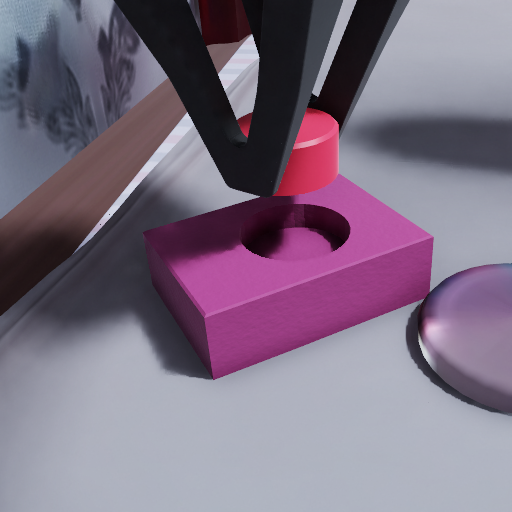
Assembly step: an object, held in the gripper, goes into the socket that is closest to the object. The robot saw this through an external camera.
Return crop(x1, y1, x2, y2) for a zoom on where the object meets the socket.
crop(170, 100, 420, 350)
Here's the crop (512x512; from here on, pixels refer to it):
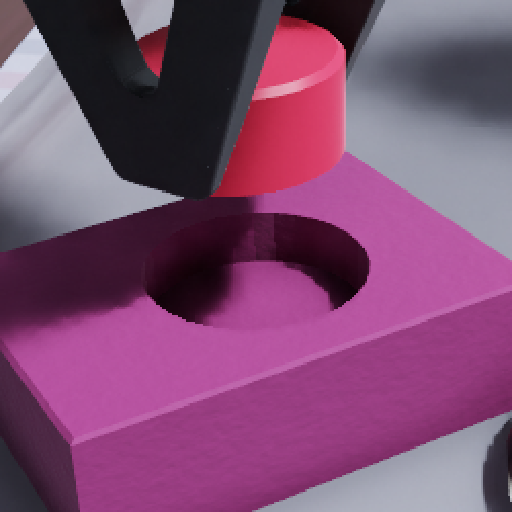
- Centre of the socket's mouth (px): (254, 266)
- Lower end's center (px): (236, 146)
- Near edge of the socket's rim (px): (258, 329)
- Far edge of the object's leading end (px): (234, 103)
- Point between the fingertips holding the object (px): (230, 141)
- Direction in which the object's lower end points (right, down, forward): [0.07, 0.84, 0.53]
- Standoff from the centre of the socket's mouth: 15.9 mm
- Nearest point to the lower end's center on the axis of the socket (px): (249, 164)
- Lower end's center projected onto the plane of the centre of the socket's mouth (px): (241, 247)
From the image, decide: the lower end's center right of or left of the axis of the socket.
Left
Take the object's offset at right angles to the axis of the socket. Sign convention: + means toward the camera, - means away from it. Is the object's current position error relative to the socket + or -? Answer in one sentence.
The error is -.
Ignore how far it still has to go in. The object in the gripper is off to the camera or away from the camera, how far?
Away from the camera, 5.9 mm.
